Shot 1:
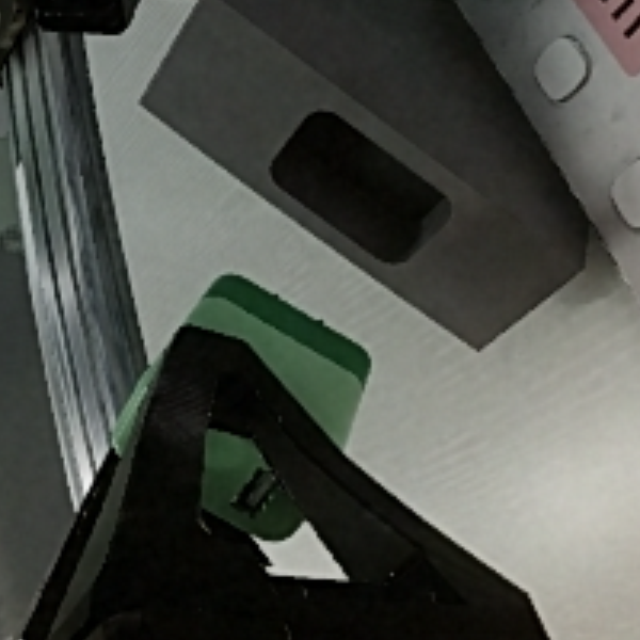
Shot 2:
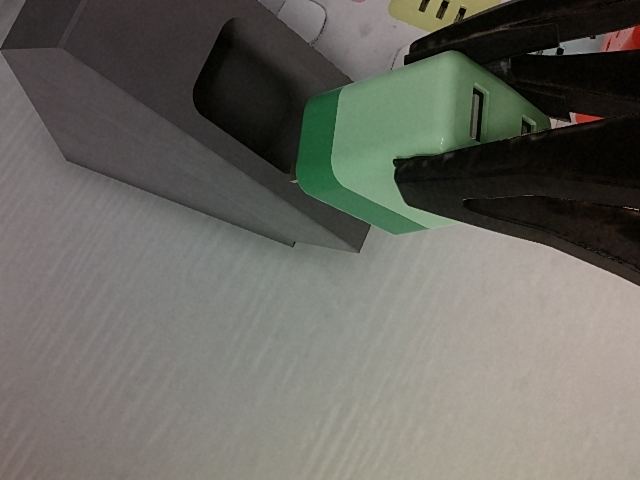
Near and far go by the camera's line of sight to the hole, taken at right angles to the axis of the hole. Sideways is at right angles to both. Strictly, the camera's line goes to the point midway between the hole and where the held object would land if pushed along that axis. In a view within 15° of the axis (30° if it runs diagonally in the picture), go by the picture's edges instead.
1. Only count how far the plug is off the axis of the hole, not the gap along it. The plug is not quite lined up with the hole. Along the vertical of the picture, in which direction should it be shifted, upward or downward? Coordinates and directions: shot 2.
Upward

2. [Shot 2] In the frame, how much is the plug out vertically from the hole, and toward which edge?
21.3 mm, toward the bottom edge

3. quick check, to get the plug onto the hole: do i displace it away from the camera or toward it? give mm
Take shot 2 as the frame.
away from the camera, 5.3 mm

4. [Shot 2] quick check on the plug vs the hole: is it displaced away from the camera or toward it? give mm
toward the camera, 5.3 mm

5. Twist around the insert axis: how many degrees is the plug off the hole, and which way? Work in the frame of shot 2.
8°, counterclockwise

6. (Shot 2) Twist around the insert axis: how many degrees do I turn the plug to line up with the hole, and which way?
8°, clockwise

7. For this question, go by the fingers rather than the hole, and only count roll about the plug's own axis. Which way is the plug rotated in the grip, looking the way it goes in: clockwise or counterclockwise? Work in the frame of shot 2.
counterclockwise

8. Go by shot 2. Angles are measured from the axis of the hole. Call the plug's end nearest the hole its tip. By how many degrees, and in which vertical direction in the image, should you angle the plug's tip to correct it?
15° up

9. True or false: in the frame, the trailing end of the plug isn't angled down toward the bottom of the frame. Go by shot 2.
True

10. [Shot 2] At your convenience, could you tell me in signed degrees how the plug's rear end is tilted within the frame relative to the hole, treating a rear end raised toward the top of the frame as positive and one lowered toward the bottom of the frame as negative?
+15°

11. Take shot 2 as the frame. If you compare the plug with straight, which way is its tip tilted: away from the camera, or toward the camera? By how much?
Toward the camera, 4 degrees

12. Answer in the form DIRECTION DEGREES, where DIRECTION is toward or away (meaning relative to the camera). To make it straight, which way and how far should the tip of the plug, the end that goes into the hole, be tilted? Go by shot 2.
away 4
